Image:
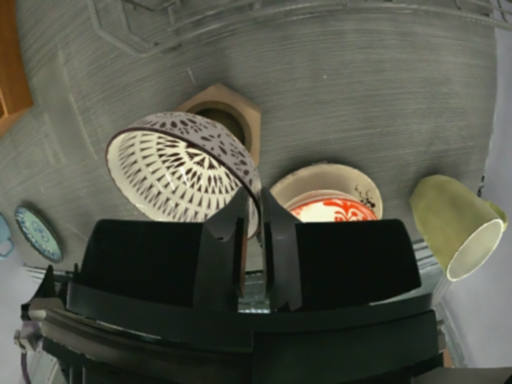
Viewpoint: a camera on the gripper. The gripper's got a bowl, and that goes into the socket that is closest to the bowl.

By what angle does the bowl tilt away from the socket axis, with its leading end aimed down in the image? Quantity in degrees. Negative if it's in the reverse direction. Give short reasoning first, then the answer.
Leading end at (210, 142)
50 mm back along its center line: (182, 188)
If it were straight, that would be at (192, 169)
The difference has a component of 22.9 px down in the image
At about 1.38 px/mm, that's 22.9 / 1.38 = 16.6 mm
Its back end leans asin(16.6 / 50) = 19° that way, so its leading end points up in the image
Answer: -19
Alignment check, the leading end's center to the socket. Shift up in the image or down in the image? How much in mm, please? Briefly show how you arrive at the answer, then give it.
Leading end at (210, 142), socket at (212, 139)
Gap along the axis ≈ 10.0 mm
Pushed straight in, it lands at (212, 138)
Its miss has a component of 0.7 px up in the image
Scale that way ≈ 1.11 px/mm
Offset = 0.7 / 1.11 = 0.6 mm
Answer: down, 0.6 mm
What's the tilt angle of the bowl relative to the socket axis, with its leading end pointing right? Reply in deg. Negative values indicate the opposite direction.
13
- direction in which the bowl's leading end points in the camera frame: [0.26, -0.76, 0.60]
